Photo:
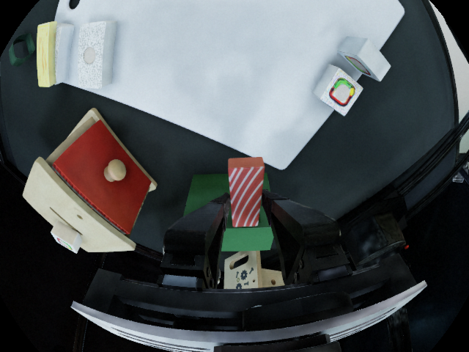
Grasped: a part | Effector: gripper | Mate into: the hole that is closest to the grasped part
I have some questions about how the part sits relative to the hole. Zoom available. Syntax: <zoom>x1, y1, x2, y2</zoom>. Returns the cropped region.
<zoom>190, 130, 340, 280</zoom>
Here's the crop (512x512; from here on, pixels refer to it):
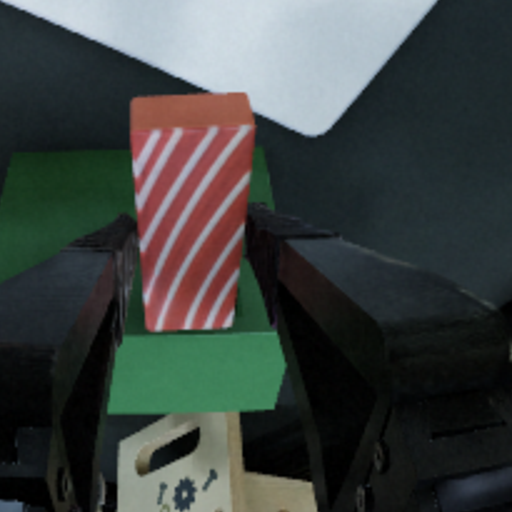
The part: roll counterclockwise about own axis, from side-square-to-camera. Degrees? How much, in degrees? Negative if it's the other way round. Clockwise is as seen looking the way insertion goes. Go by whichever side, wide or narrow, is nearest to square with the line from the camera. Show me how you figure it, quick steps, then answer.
Across its leading end, its midline runs from (145, 315) to (230, 312)
Square to the camera, that would run from (145, 313) to (230, 314)
So it's rolled about 4° counterclockwise
So: 4
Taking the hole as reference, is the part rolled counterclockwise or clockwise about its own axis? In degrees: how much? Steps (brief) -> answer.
Across its leading end, its midline runs from (145, 315) to (230, 312)
Matched to the hole, that would run from (145, 314) to (230, 313)
So it's rolled about 2° counterclockwise
So: counterclockwise, 2 degrees
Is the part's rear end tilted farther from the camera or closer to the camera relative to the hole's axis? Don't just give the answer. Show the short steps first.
If it were straight, the part would be seen about 34° from end-on
It's seen about 32° from end-on
Its rear end leans 34 - 32 = 2° closer to the camera, so its leading end points farther from the camera
So: closer
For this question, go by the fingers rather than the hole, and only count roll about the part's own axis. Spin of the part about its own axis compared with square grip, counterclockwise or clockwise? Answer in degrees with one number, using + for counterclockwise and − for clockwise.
1
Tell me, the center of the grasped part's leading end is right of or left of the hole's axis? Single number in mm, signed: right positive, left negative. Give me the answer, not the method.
-2.6
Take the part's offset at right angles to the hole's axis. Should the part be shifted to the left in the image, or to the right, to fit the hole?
It should be shifted to the right.
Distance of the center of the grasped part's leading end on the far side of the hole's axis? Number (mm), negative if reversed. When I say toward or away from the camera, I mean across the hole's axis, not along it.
-12.9
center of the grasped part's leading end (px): (188, 314)
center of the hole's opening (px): (197, 299)
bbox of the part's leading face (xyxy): [145, 296, 232, 332]
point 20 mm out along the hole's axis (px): (198, 260)
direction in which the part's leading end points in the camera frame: [0.04, 0.72, 0.69]
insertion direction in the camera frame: [0.04, 0.75, 0.67]
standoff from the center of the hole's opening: 11.0 mm
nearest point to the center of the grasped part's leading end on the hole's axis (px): (197, 278)
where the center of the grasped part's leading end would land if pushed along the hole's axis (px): (188, 334)
